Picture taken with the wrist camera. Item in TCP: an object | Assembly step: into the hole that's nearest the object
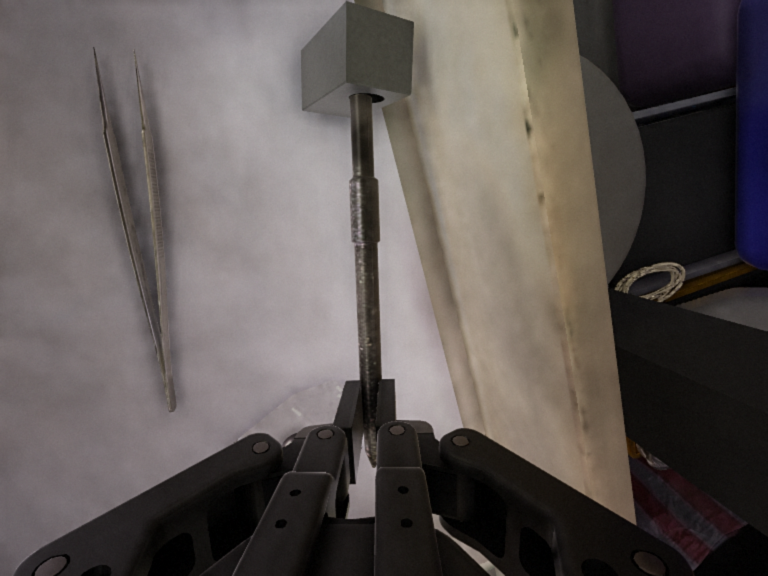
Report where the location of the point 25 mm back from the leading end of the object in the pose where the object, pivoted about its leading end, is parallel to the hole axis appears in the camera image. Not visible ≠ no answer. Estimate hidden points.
x=359, y=167
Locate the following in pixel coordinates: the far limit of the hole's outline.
x=366, y=103
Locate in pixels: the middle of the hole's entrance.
x=366, y=98
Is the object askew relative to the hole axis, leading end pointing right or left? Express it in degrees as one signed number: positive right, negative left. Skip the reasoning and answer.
-3
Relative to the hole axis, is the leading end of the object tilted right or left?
Left
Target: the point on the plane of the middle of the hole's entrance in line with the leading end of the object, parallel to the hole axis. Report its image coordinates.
x=360, y=93
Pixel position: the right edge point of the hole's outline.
x=384, y=99
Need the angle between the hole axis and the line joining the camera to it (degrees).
76
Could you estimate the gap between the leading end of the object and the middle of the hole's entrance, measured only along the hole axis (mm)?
1.5
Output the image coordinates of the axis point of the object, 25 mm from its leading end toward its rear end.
x=363, y=166
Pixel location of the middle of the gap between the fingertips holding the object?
x=371, y=401
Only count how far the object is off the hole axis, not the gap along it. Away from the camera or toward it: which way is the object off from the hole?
toward
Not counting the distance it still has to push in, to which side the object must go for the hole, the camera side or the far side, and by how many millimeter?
To the far side, 6.4 mm.
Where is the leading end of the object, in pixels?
x=360, y=97
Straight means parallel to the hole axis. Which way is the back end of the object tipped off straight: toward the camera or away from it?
The back end is tipped toward the camera.
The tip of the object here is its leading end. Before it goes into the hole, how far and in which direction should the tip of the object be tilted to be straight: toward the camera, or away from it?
4° toward the camera
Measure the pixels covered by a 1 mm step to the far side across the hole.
0.7
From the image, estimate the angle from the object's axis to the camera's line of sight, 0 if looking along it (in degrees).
72
